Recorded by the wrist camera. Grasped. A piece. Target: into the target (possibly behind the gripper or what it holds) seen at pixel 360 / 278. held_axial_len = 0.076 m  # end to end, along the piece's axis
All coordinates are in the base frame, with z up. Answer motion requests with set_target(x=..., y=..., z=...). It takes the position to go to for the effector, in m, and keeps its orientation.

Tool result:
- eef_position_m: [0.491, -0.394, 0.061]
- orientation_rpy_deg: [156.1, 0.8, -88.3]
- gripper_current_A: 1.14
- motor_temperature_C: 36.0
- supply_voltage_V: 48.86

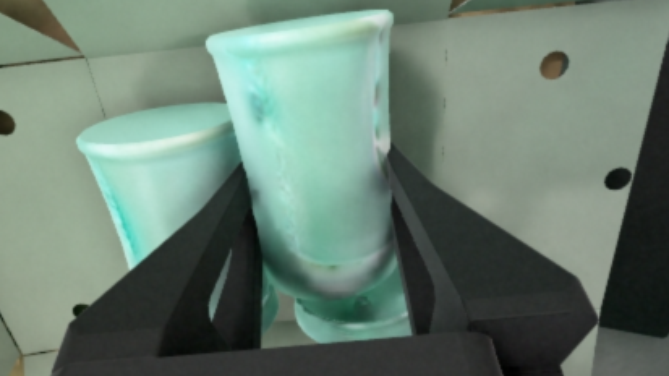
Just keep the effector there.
set_target(x=0.491, y=-0.394, z=0.061)
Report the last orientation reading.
[156.1, 0.8, -88.3]
